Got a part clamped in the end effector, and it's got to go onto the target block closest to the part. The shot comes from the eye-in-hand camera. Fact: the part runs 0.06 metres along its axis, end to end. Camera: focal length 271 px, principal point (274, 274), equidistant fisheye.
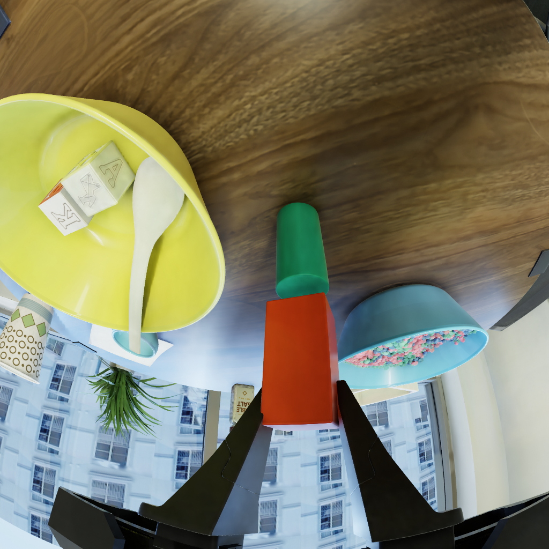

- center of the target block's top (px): (302, 290)
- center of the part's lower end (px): (302, 310)
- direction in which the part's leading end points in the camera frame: [0.03, -0.80, 0.60]
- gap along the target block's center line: 10 mm
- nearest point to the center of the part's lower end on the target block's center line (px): (303, 307)
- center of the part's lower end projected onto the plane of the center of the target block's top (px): (301, 293)
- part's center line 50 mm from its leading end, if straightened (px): (305, 407)
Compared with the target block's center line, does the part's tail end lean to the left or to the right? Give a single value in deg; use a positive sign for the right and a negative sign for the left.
-0.5
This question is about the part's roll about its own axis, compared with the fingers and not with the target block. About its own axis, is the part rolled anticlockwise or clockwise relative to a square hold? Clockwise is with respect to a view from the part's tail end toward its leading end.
anticlockwise
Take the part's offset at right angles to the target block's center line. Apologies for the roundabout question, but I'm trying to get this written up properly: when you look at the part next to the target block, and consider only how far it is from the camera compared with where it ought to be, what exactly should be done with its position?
Move it closer to the camera
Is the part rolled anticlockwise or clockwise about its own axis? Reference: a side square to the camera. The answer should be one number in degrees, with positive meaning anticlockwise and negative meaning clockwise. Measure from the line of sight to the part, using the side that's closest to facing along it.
14.5
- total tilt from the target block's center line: 0.5°
